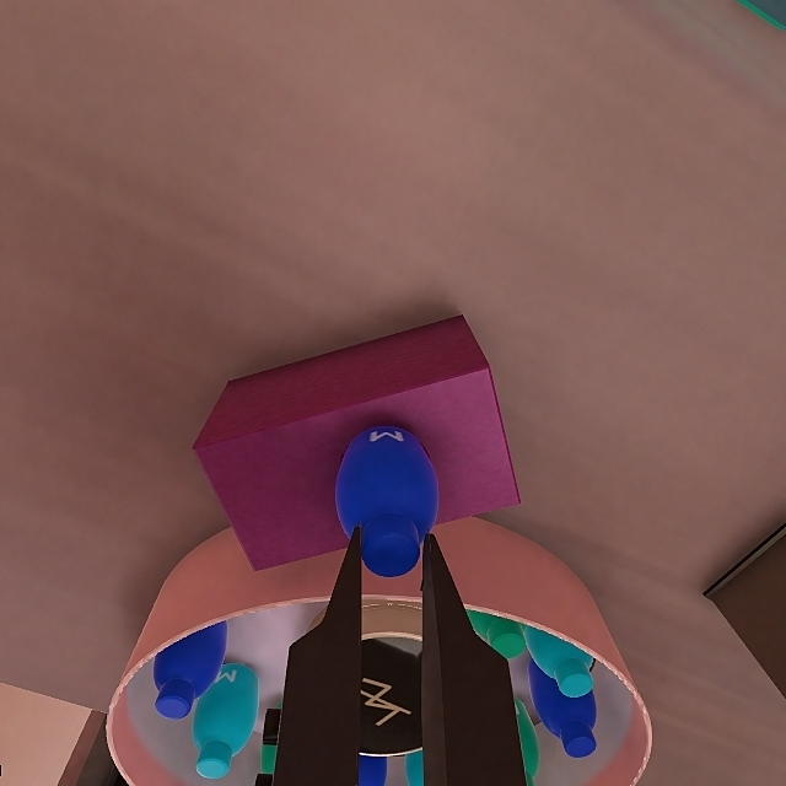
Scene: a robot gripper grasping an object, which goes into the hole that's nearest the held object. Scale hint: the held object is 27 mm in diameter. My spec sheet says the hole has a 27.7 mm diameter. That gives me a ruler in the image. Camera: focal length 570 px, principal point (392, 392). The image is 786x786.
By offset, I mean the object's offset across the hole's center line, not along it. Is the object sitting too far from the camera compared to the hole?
No

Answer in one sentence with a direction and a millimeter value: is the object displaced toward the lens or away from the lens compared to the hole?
It is displaced 5 mm toward the lens.
